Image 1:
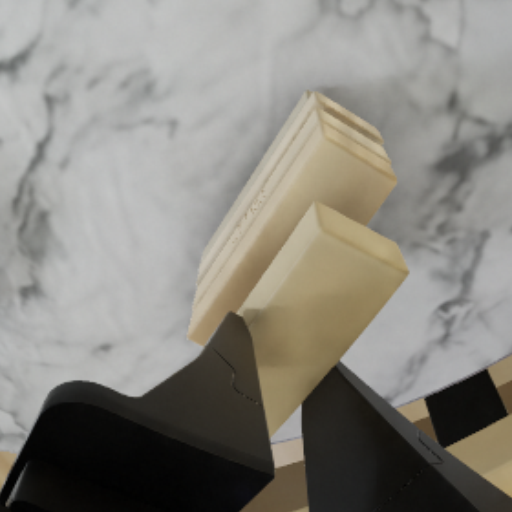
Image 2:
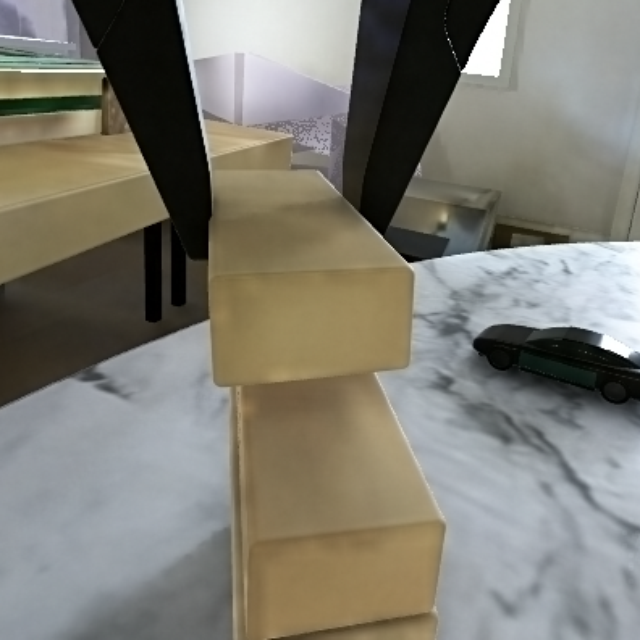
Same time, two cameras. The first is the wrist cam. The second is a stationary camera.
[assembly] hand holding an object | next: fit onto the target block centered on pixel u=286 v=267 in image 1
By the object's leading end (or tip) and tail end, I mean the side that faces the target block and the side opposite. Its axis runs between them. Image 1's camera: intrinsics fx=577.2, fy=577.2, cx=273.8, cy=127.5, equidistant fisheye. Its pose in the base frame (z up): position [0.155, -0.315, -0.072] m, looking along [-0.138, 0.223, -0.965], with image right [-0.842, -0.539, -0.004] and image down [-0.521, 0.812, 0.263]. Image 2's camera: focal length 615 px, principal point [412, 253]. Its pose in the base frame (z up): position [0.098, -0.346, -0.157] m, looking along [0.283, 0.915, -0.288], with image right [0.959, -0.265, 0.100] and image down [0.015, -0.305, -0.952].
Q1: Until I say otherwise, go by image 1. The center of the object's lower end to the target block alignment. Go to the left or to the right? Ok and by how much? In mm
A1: Right, 3.0 mm

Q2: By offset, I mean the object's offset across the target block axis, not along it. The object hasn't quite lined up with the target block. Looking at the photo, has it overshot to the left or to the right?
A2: It has overshot to the left.

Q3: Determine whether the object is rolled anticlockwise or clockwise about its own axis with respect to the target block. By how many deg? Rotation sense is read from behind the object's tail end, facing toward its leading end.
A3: Anticlockwise, 1 deg

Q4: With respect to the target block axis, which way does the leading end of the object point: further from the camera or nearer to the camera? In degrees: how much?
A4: Nearer, 3 deg

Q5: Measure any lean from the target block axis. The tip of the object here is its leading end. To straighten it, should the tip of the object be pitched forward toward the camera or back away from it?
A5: The tip should be pitched back away from the camera.

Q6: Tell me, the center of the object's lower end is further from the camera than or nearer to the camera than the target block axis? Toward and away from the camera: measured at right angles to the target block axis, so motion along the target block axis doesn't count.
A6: Further

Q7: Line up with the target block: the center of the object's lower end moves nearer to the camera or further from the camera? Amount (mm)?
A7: Nearer, 12.4 mm

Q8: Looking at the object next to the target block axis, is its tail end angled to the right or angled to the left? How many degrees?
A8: Right, 2 deg

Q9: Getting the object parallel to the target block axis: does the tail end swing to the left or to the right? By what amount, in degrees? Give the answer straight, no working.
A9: Left, 2 deg
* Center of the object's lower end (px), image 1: [275, 332]
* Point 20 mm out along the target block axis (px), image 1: [287, 307]
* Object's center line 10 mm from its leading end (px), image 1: [276, 357]
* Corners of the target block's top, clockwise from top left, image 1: [324, 133], [401, 180], [254, 374], [184, 339]
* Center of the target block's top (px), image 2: [312, 379]
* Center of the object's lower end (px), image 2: [284, 281]
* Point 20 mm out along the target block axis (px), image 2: [319, 267]
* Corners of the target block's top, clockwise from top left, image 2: [234, 299], [343, 297], [452, 523], [246, 549]
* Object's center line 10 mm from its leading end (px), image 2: [283, 227]
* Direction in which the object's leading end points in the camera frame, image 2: [-0.05, 0.96, 0.28]
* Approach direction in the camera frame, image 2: [-0.10, 0.95, 0.29]
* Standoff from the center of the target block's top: 13.3 mm
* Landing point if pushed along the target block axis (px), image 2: [281, 348]
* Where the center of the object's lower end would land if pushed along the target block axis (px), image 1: [275, 305]

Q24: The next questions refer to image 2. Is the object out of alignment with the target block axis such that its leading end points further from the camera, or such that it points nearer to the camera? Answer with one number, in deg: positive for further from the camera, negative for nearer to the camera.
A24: -1

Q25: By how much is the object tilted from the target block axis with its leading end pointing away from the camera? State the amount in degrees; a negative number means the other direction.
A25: -1
